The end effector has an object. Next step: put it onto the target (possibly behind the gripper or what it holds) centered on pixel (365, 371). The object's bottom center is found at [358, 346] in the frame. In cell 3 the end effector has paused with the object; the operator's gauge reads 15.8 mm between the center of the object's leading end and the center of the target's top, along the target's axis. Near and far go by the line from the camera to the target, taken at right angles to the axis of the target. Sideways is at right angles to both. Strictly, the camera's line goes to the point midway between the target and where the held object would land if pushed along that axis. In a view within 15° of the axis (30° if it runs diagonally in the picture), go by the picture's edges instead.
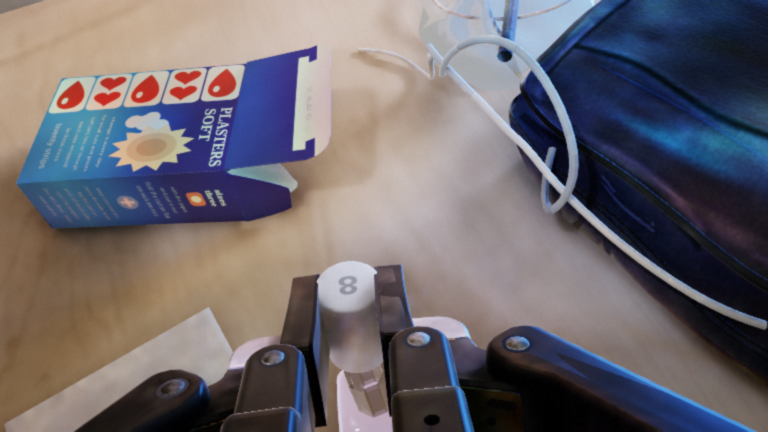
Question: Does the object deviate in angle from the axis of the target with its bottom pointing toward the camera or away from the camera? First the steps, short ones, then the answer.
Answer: Bottom at [358, 346]
20 mm back along its center line: [351, 303]
If it were straight, that would be at [347, 315]
The difference has a component of 11.4 px away from the camera
At about 3.41 px/mm, that's 11.4 / 3.41 = 3.3 mm
Its top leans asin(3.3 / 20) = 9° that way, so its bottom points toward the camera
=> Toward
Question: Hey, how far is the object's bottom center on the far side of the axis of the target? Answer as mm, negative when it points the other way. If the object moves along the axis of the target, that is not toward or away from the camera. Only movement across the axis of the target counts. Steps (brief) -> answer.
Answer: Bottom at [358, 346], target at [365, 371]
Gap along the axis ≈ 15.8 mm
Pushed straight on, it lands at [366, 366]
Its miss has a component of 4.6 px away from the camera
Scale that way ≈ 3.1 px/mm
Offset = 4.6 / 3.1 = 1.5 mm
=> 1.5
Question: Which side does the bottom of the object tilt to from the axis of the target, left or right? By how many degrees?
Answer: 6 degrees left
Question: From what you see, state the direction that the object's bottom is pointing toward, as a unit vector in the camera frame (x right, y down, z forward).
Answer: [0.07, 0.71, 0.70]
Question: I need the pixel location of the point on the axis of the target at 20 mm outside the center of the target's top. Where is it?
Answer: [355, 345]
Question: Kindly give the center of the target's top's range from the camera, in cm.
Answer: 19.5 cm
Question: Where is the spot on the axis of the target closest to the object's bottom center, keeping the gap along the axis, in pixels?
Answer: [357, 351]
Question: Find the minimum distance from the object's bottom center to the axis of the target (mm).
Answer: 1.7
